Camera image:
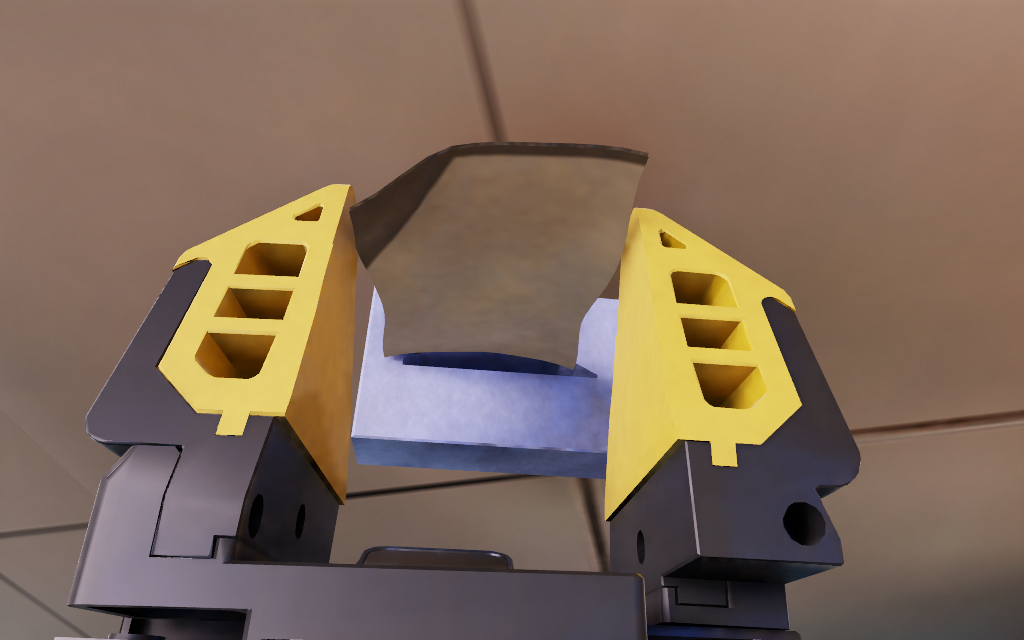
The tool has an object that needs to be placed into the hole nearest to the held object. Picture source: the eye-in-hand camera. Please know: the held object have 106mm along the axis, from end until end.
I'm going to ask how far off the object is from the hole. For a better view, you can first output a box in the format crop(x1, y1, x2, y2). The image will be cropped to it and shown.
crop(280, 0, 810, 530)
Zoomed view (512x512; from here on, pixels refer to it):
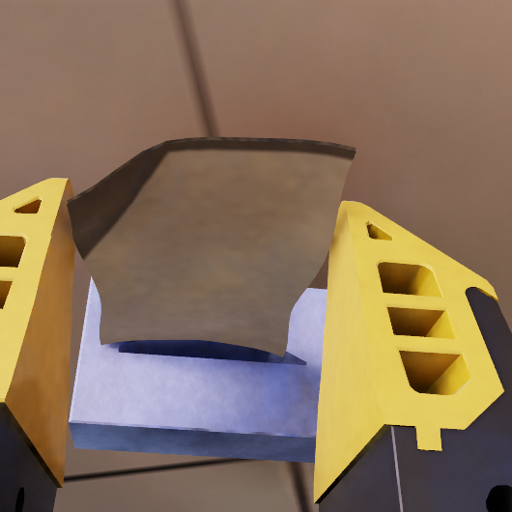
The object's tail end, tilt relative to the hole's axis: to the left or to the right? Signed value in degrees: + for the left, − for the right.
-1
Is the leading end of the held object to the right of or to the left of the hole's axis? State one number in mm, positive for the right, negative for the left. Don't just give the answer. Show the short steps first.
Leading end at (192, 344), hole at (213, 349)
Gap along the axis ≈ 0.2 mm
Pushed straight in, it lands at (192, 345)
Its miss has a component of 21.1 px to the left
Scale that way ≈ 3.2 px/mm
Offset = 21.1 / 3.2 = 6.6 mm
So: -6.6
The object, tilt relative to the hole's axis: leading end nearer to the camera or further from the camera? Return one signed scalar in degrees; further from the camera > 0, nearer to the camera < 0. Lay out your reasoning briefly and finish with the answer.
Leading end at (192, 344)
50 mm back along its center line: (203, 275)
If it were straight, that would be at (203, 250)
The difference has a component of 22.9 px nearer to the camera
At about 3.27 px/mm, that's 22.9 / 3.27 = 7.0 mm
Its tail end leans asin(7.0 / 50) = 8° that way, so its leading end points further from the camera
So: 8
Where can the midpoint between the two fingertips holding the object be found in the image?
(205, 207)
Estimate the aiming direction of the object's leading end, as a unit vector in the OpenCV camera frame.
[-0.09, 0.39, 0.92]
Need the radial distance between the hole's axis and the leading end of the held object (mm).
6.6
